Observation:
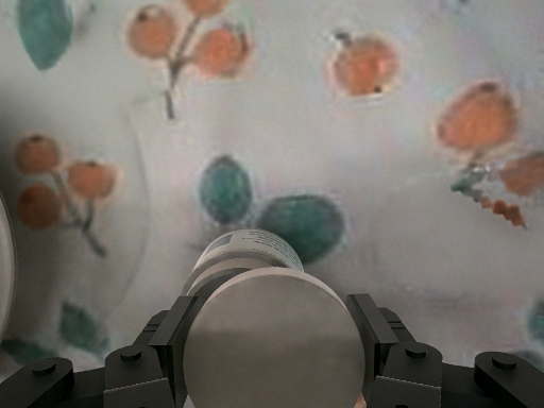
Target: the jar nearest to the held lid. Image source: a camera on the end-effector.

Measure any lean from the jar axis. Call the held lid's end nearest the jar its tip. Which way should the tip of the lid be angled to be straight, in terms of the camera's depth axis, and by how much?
Toward the camera, 8°
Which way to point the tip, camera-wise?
Toward the camera.
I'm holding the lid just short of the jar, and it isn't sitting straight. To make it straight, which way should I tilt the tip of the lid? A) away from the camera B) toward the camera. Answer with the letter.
B
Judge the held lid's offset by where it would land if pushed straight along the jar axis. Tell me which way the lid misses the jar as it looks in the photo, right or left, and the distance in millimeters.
Right, 11 millimeters
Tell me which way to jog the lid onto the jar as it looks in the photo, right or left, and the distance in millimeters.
Left, 11 millimeters
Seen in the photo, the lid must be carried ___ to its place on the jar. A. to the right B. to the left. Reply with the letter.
B
